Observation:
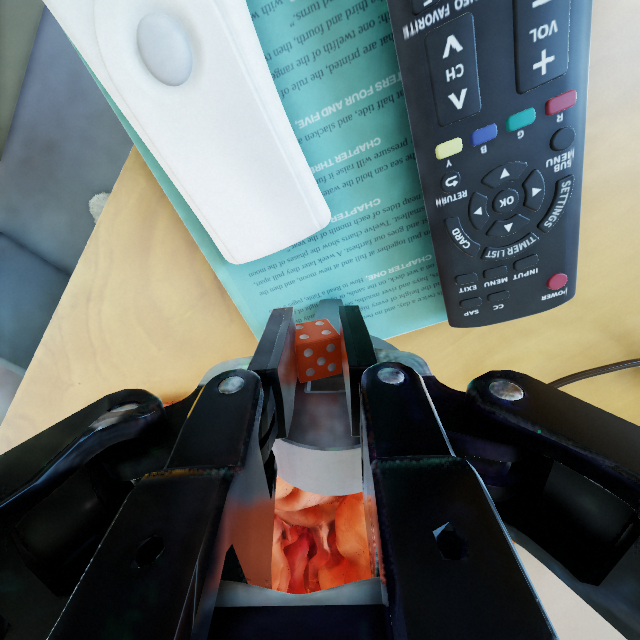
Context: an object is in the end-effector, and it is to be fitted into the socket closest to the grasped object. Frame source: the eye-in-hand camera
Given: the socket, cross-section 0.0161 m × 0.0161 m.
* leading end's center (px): (315, 367)
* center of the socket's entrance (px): (331, 373)
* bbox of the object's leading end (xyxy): [291, 352, 343, 384]
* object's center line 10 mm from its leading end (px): (313, 342)
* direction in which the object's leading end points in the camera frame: [0.07, 0.90, 0.42]
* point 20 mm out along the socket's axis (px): (329, 323)
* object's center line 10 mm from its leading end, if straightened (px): (314, 343)
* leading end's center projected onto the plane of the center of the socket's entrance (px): (316, 369)
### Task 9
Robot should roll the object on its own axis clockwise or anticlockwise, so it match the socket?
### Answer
clockwise
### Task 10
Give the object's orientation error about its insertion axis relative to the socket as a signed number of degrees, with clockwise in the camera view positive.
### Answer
-19°
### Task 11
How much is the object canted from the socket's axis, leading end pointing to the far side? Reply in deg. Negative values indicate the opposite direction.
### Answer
-5
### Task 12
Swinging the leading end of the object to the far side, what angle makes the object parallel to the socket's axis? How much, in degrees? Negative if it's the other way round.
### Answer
5
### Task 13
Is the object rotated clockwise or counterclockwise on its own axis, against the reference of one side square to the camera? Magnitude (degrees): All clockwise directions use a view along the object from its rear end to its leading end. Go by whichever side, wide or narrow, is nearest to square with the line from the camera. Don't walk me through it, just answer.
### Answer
13° counterclockwise
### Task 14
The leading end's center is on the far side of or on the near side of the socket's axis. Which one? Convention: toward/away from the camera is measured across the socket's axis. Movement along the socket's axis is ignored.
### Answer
far side
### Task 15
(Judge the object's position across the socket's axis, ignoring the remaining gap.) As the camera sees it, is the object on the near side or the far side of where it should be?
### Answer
the far side
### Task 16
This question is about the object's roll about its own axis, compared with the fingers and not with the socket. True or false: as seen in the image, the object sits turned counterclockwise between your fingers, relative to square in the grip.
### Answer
True
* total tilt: 5°
